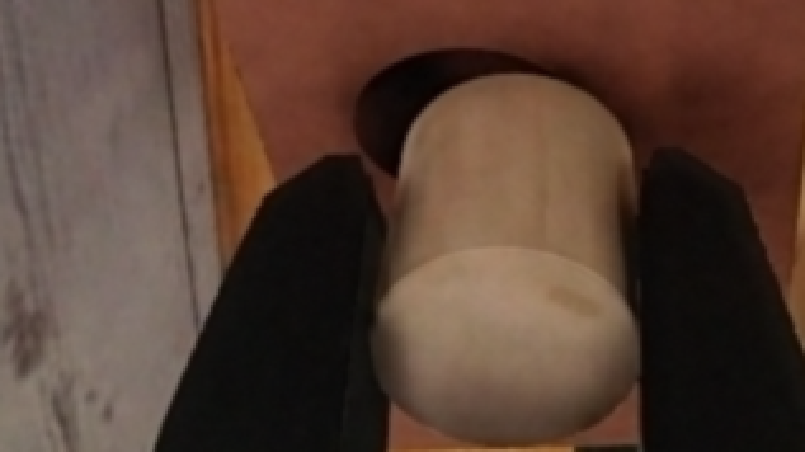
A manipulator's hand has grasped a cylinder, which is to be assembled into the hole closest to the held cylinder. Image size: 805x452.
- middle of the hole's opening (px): [468, 127]
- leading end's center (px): [517, 165]
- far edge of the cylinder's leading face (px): [512, 252]
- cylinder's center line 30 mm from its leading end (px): [505, 353]
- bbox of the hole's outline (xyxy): [352, 48, 584, 196]
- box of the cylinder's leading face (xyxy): [402, 71, 631, 252]
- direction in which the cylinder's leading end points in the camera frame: [0.01, -0.48, 0.88]
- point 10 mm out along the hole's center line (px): [464, 192]
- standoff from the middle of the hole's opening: 6 mm
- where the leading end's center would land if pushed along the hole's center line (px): [518, 128]
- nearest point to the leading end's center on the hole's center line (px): [466, 164]
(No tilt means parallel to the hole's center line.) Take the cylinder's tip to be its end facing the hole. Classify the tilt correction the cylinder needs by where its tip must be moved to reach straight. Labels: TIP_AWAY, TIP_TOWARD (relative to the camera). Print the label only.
TIP_TOWARD
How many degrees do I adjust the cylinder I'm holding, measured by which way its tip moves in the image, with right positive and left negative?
-2°
